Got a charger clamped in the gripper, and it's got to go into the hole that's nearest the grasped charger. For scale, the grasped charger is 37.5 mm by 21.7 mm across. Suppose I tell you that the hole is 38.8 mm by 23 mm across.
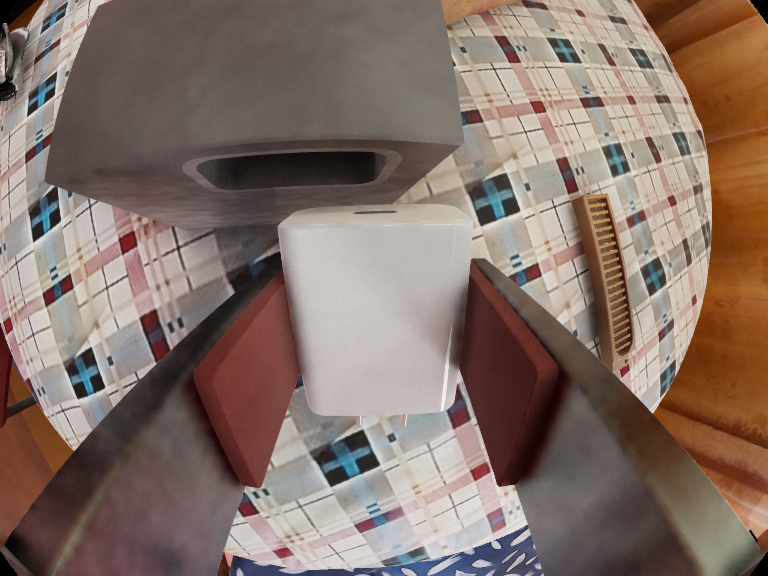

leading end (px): (375, 212)
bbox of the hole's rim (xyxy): [187, 152, 394, 191]
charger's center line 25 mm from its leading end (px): (378, 319)
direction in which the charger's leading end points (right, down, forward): [-0.02, -0.91, -0.40]
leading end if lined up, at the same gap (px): (293, 217)
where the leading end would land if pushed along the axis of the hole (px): (372, 165)

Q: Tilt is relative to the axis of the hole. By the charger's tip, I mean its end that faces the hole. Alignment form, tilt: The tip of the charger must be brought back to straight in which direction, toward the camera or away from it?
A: The tip must be brought back 21° away from the camera.

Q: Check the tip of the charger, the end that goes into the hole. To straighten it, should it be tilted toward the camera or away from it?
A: Away from it

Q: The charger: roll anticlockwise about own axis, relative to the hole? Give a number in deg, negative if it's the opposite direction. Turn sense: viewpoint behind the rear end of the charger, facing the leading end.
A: +11

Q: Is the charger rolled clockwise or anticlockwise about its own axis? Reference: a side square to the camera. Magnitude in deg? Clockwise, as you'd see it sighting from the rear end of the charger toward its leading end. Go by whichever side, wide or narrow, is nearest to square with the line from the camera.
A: 0°
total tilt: 21°
